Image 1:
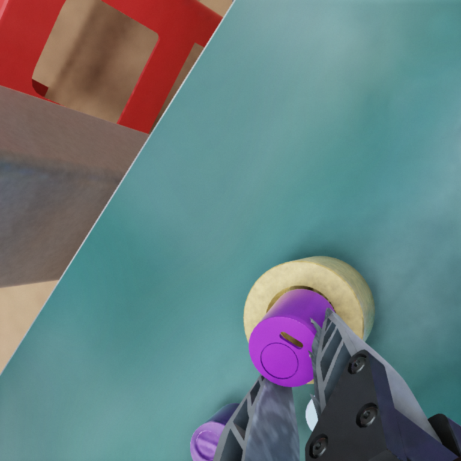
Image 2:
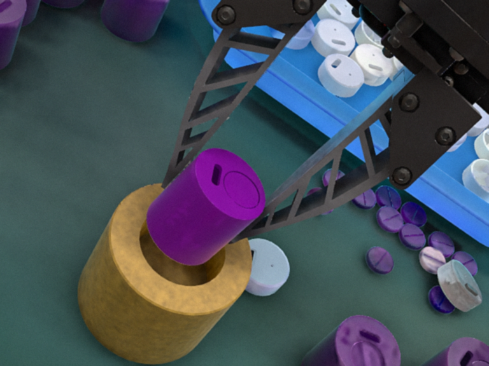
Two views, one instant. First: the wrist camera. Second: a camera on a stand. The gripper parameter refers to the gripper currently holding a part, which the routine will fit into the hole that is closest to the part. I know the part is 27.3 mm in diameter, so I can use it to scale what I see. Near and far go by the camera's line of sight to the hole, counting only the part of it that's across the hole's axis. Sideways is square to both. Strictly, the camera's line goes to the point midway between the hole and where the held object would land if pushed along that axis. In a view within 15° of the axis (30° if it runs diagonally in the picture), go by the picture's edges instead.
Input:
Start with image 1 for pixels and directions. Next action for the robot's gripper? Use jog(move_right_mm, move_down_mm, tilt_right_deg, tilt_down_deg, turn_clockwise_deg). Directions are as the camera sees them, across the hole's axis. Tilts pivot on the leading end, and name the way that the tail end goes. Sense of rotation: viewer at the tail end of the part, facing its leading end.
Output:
jog(-2.9, 2.1, 1, -13, 0)
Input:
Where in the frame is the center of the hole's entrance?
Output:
(300, 322)
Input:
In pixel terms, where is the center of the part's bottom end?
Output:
(304, 320)
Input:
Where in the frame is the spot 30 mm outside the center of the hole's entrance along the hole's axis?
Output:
(280, 336)
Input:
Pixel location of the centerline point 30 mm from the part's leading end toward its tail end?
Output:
(284, 352)
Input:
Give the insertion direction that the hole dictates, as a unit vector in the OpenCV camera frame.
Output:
[0.37, 0.00, 0.93]
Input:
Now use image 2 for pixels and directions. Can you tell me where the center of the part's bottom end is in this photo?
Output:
(180, 230)
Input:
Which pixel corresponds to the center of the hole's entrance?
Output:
(183, 245)
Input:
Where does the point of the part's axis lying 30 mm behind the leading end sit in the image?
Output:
(231, 183)
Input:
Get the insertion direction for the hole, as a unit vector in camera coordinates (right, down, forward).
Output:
[-0.40, 0.55, 0.74]
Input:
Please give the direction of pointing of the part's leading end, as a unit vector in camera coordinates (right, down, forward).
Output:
[-0.58, 0.54, 0.61]
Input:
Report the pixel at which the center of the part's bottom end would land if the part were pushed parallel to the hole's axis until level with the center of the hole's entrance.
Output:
(175, 238)
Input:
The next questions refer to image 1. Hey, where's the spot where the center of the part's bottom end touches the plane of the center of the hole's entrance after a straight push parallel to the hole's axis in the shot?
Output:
(307, 318)
